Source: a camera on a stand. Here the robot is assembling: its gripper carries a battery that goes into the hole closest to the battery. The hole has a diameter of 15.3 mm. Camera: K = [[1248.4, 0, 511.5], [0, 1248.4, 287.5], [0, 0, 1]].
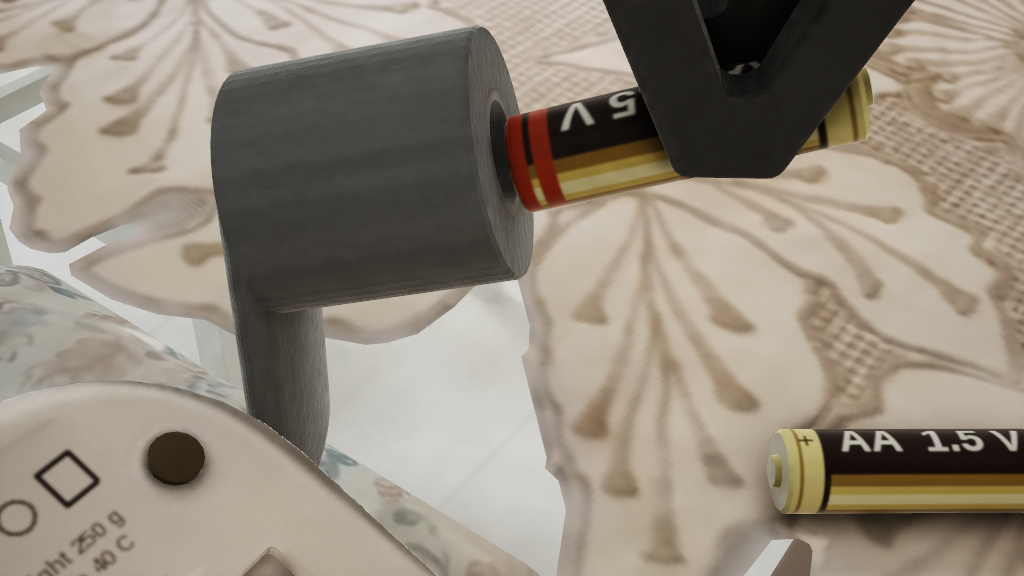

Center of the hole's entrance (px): (503, 152)
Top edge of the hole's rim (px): (495, 99)
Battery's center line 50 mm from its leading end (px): (869, 85)
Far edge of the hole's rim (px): (514, 151)
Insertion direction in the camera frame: [-0.97, 0.14, 0.21]
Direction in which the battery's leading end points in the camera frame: [-0.96, 0.20, 0.21]
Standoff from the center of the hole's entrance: 1.5 mm
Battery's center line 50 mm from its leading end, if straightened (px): (873, 108)
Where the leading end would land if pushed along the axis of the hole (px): (506, 167)
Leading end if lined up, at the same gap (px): (513, 151)

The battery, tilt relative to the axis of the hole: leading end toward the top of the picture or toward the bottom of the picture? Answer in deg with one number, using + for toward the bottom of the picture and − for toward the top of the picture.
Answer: +3

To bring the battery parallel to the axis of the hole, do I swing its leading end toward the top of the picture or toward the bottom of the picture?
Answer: Up

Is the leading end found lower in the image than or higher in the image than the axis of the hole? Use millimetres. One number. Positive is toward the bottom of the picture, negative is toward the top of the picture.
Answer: +2.1
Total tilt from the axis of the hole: 3°
